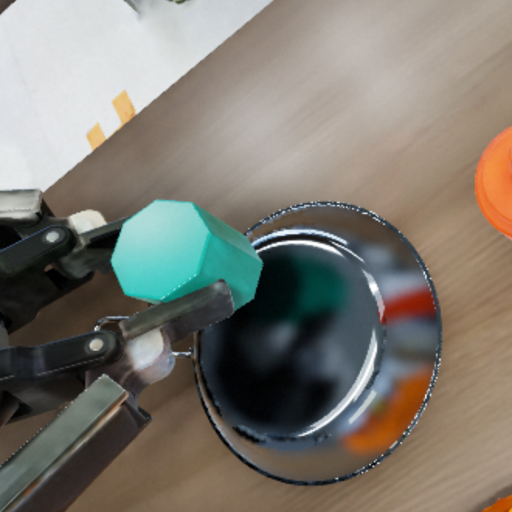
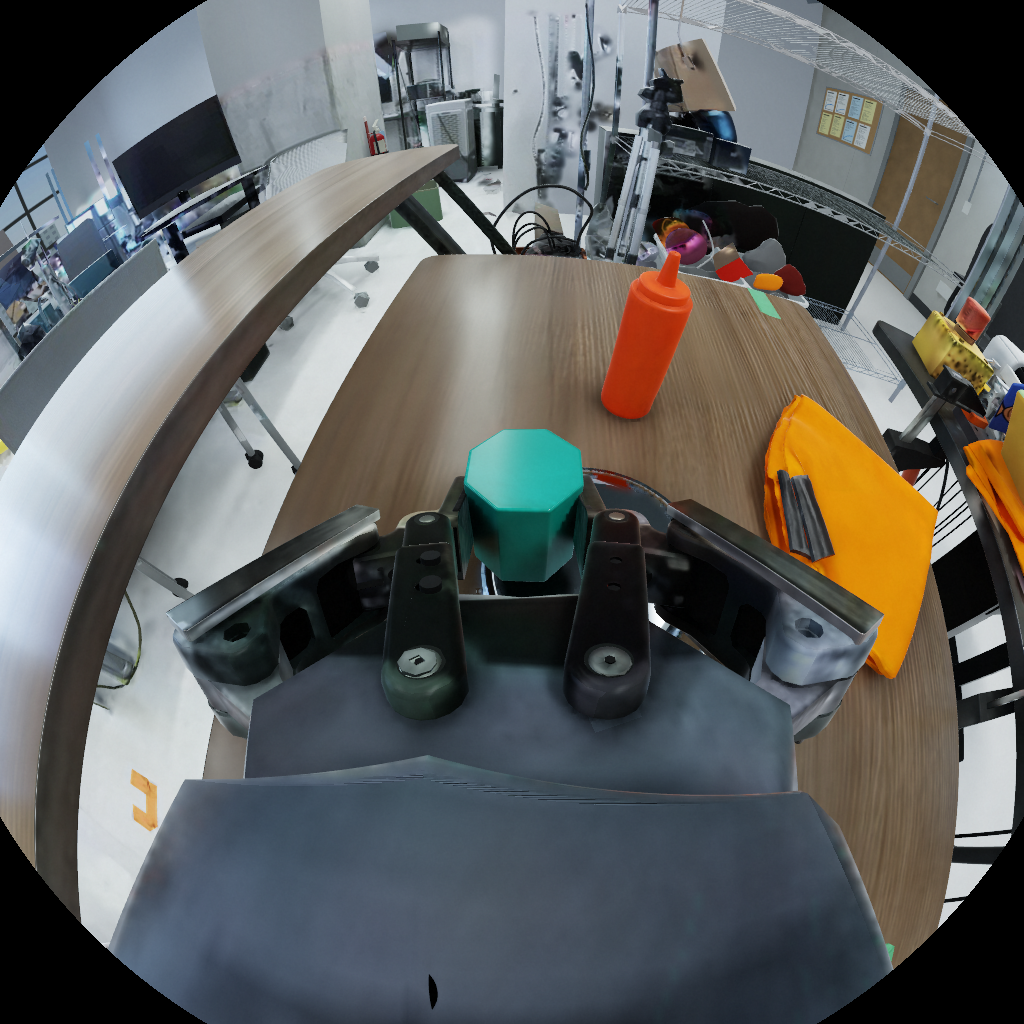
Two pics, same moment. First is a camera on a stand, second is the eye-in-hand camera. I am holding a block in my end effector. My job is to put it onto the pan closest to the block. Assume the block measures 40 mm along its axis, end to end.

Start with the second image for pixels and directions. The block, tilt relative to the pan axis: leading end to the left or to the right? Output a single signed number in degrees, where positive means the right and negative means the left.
2
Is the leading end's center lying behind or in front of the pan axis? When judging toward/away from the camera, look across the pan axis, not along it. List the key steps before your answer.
The second image: leading end at (524, 540), pan at (596, 559)
The first image: leading end at (220, 275), pan at (280, 335)
Let g be the gap along the axis, d the offset away from the second image's camera, and s the offset to the right in the second image
s ≈ -30.5 mm
In the second image it looks -3.3 mm out along the axis: 0.45 g + 0.88 d + 0.17 s = -3.3
In the first image it looks 27.9 mm out along the axis: 0.55 g - 0.73 d - 0.4 s = 27.9
Solving: g = 18.7 mm, d = -7.4 mm
Final answer: in front
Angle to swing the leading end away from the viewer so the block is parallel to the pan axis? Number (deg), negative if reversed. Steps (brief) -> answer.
Leading end at (524, 540)
30 mm back along its center line: (525, 486)
If it were straight, that would be at (525, 497)
The difference has a component of 11.6 px away from the viewer
At about 2.54 px/mm, that's 11.6 / 2.54 = 4.6 mm
Its tail end leans asin(4.6 / 30) = 9° that way, so its leading end points toward the viewer
Final answer: 9
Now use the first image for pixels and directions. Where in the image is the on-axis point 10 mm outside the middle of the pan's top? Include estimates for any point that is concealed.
(267, 334)
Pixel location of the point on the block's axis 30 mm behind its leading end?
(176, 255)
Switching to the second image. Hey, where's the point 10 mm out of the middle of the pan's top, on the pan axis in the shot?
(600, 548)
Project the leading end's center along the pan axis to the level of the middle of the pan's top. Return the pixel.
(524, 560)
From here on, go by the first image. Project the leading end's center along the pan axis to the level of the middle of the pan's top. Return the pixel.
(247, 281)
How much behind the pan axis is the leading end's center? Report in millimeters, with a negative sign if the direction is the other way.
23.0
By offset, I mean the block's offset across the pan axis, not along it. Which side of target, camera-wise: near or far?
Far.
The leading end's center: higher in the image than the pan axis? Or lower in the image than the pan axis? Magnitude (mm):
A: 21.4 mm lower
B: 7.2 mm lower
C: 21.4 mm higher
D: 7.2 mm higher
C
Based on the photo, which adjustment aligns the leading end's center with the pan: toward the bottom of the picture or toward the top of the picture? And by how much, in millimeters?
down, 21.4 mm
